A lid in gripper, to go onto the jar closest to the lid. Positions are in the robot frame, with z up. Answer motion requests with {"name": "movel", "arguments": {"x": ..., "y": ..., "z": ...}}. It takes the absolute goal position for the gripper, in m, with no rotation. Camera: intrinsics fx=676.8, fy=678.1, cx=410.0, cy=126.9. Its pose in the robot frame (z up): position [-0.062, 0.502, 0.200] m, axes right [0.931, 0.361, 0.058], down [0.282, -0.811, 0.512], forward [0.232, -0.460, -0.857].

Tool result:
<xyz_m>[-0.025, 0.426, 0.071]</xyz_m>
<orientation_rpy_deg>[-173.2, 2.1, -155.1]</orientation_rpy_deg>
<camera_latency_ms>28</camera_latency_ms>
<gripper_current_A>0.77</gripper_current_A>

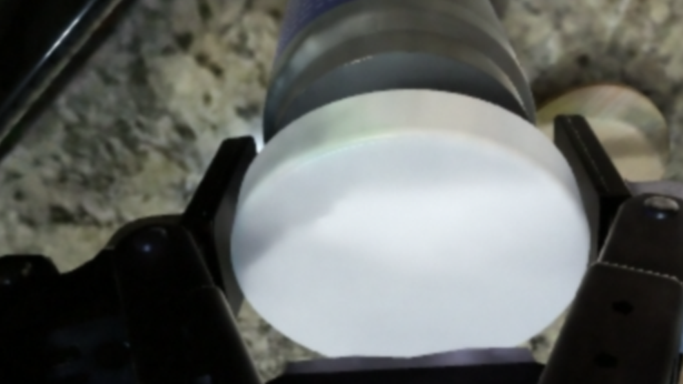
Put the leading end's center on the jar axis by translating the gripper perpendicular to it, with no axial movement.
{"name": "movel", "arguments": {"x": -0.025, "y": 0.426, "z": 0.071}}
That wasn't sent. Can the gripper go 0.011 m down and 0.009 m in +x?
{"name": "movel", "arguments": {"x": -0.016, "y": 0.426, "z": 0.060}}
